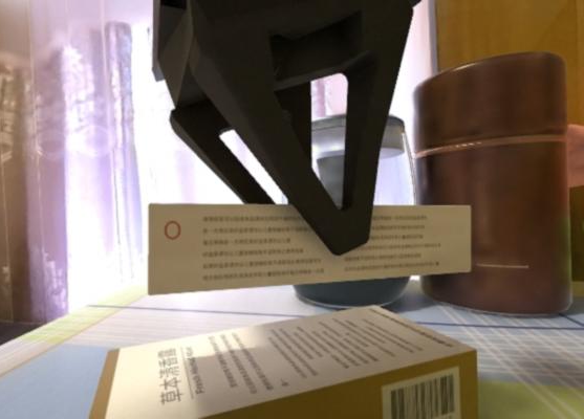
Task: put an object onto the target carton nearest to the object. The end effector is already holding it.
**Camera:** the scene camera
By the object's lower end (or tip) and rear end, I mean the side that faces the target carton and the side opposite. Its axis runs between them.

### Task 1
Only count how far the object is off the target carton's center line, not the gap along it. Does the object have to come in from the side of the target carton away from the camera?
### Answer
No

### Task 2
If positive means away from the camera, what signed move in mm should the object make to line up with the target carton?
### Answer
+3 mm

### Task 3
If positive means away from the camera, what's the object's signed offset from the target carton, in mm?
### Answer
-3 mm

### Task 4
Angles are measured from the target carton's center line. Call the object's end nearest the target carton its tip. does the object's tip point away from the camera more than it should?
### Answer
no

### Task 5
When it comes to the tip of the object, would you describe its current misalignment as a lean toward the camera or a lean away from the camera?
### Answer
Toward

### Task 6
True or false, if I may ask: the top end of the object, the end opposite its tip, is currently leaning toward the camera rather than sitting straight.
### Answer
False

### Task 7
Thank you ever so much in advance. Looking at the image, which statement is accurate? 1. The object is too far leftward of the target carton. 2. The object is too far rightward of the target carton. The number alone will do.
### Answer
2

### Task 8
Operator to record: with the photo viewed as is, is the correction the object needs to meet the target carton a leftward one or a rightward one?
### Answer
Leftward

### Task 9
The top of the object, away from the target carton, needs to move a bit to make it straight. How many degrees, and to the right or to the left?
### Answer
3° to the left

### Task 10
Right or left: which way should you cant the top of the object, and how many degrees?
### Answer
Left, 3 degrees
